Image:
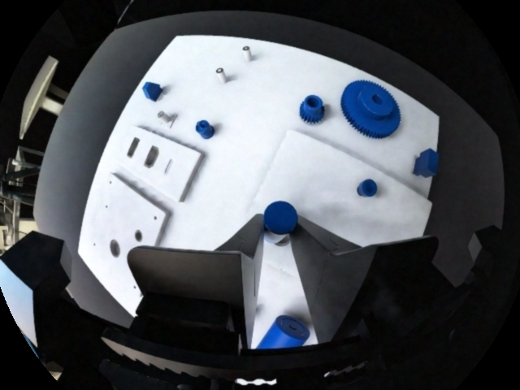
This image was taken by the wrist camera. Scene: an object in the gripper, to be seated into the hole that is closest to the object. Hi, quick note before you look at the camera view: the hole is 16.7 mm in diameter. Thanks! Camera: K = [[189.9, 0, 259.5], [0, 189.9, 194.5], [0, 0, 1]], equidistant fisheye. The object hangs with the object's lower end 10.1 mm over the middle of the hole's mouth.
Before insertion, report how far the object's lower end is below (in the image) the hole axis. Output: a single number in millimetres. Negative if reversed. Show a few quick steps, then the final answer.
Leading end at (272, 232), hole at (281, 235)
Gap along the axis ≈ 10.1 mm
Pushed straight in, it lands at (274, 230)
Its miss has a component of 4.6 px toward the top of the picture
Scale that way ≈ 1.3 px/mm
Offset = 4.6 / 1.3 = 3.5 mm
Answer: -3.5

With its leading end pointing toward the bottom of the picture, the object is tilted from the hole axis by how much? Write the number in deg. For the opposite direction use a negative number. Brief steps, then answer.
Leading end at (272, 232)
30 mm back along its center line: (276, 224)
If it were straight, that would be at (268, 237)
The difference has a component of 12.6 px toward the top of the picture
At about 1.79 px/mm, that's 12.6 / 1.79 = 7.0 mm
Its rear end leans asin(7.0 / 30) = 13° that way, so its leading end points toward the bottom of the picture
Answer: 13

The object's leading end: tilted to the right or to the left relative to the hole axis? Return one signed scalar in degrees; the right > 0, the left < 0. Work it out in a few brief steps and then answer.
Leading end at (272, 232)
30 mm back along its center line: (276, 224)
If it were straight, that would be at (268, 237)
The difference has a component of 8.3 px to the right
At about 1.8 px/mm, that's 8.3 / 1.8 = 4.6 mm
Its rear end leans asin(4.6 / 30) = 9° that way, so its leading end points to the left
Answer: -9

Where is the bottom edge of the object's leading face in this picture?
(273, 243)

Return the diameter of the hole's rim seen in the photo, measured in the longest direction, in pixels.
22 px

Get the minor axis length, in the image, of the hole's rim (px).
22 px

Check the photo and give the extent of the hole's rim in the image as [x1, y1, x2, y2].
[270, 224, 292, 246]

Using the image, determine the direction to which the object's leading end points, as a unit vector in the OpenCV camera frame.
[-0.01, 0.33, 0.94]
